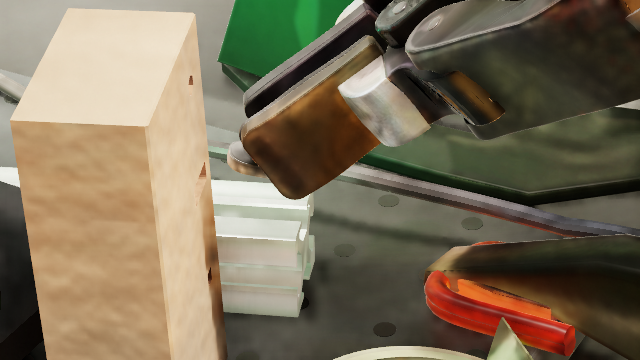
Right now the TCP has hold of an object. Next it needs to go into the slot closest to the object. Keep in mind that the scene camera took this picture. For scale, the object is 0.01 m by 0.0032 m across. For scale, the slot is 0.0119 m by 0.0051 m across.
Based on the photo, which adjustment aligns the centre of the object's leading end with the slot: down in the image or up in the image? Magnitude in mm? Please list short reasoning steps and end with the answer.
Leading end at [227, 154], slot at [200, 184]
Gap along the axis ≈ 7.2 mm
Pushed straight in, it lands at [197, 152]
Its miss has a component of 31.1 px up in the image
Scale that way ≈ 4.35 px/mm
Offset = 31.1 / 4.35 = 7.1 mm
Answer: 7.1 mm down
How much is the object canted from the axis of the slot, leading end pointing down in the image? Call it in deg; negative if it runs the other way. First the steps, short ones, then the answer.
Leading end at [227, 154]
10 mm back along its center line: [270, 162]
If it were straight, that would be at [270, 156]
The difference has a component of 6.1 px down in the image
At about 4.39 px/mm, that's 6.1 / 4.39 = 1.4 mm
Its back end leans asin(1.4 / 10) = 8° that way, so its leading end points up in the image
Answer: -8
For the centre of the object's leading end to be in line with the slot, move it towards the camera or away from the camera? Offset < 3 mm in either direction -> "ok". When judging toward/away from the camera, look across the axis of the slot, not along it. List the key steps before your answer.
Leading end at [227, 154], slot at [200, 184]
Gap along the axis ≈ 7.2 mm
Pushed straight in, it lands at [197, 152]
Its miss has a component of 5.0 px towards the camera
Scale that way ≈ 0.95 px/mm
Offset = 5.0 / 0.95 = 5.3 mm
Answer: Away
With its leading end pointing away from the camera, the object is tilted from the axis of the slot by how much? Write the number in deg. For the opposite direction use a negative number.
-19
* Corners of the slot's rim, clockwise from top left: [204, 160], [206, 178], [196, 207], [194, 189]
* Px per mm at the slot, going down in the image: 4.3
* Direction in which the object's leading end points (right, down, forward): [-0.97, -0.18, -0.17]
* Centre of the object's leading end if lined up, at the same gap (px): [231, 185]
